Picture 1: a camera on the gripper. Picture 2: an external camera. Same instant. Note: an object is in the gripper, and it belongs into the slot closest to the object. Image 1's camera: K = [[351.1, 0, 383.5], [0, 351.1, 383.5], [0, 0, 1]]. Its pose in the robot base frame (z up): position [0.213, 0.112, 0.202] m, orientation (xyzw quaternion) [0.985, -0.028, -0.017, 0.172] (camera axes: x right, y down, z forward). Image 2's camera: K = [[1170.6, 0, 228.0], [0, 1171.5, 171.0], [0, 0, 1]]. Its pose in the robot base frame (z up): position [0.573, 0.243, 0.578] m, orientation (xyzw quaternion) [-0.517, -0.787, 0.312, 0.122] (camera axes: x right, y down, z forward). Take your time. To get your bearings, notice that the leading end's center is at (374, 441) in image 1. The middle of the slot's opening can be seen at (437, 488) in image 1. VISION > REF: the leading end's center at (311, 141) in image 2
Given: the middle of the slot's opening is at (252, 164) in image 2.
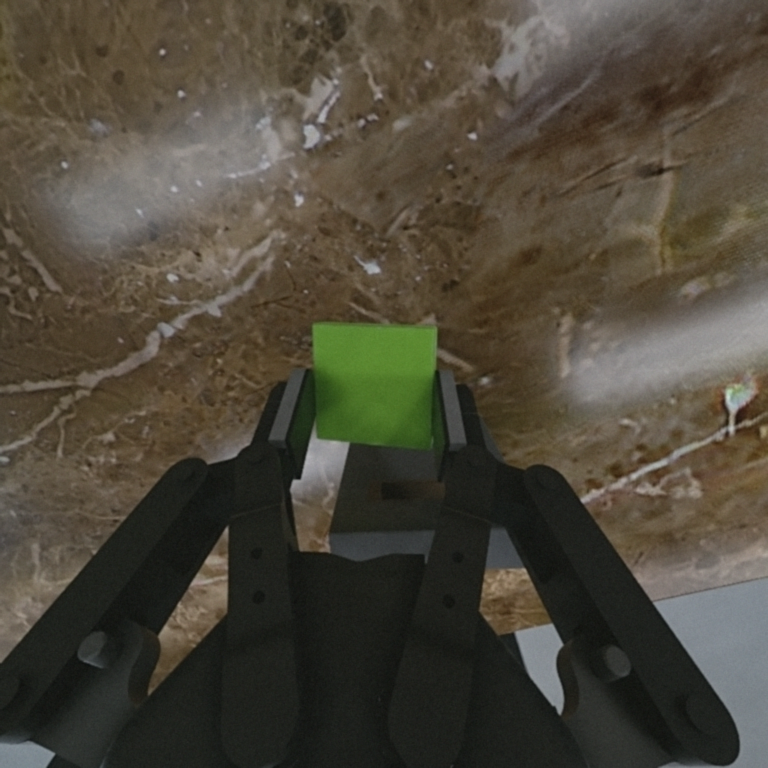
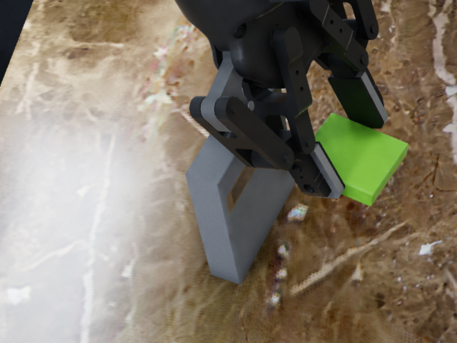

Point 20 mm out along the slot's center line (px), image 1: (437, 449)
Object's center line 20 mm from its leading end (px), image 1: (374, 395)
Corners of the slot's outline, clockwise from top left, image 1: (380, 482), (492, 478), (500, 495), (379, 499)
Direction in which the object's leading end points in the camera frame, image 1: [-0.01, 0.97, 0.24]
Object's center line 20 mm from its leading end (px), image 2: (343, 155)
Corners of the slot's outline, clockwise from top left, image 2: (269, 124), (272, 138), (233, 204), (231, 191)
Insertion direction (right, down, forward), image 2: [-0.89, -0.27, 0.36]
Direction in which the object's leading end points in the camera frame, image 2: [-0.87, -0.39, 0.32]
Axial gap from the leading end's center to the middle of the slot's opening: 24.9 mm
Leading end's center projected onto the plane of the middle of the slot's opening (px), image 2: (271, 130)
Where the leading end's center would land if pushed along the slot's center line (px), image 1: (378, 490)
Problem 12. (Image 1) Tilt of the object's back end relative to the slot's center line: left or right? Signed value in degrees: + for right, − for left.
+4
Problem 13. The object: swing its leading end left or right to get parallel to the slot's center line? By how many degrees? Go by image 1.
4° right
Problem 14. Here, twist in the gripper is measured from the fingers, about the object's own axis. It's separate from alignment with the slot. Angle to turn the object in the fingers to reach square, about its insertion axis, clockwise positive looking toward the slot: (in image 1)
-11°
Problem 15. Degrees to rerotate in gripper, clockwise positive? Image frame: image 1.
-11°
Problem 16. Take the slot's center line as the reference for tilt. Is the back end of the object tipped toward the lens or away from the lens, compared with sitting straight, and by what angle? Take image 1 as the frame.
Away from the lens, 6°
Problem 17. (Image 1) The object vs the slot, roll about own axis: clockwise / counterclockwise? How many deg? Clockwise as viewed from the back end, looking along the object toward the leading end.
10° clockwise
